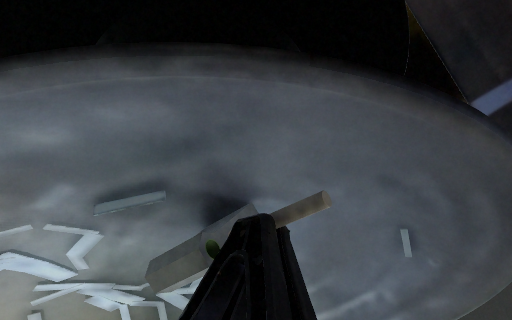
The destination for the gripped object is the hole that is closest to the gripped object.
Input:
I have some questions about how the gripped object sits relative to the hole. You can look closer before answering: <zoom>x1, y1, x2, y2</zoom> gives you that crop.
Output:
<zoom>160, 190, 290, 320</zoom>
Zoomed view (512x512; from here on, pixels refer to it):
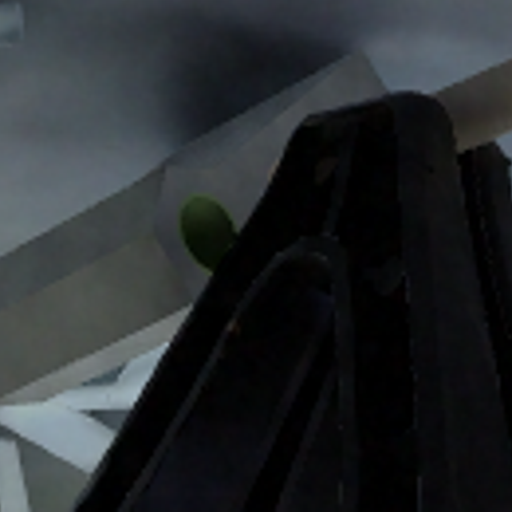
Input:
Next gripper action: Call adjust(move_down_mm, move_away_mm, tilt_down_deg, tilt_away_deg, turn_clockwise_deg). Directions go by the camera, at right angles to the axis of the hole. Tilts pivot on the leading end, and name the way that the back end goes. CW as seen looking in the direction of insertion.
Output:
adjust(0.3, 3.2, -3, 0, 0)
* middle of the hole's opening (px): (209, 233)
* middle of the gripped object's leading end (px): (287, 189)
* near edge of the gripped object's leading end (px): (270, 198)
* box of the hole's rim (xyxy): [181, 196, 237, 271]
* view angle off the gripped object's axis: 53°
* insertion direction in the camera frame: [-0.74, 0.46, 0.48]
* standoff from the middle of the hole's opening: 12.6 mm
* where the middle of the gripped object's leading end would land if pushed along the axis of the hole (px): (187, 241)
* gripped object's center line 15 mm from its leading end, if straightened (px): (418, 122)
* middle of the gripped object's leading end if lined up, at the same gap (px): (308, 183)
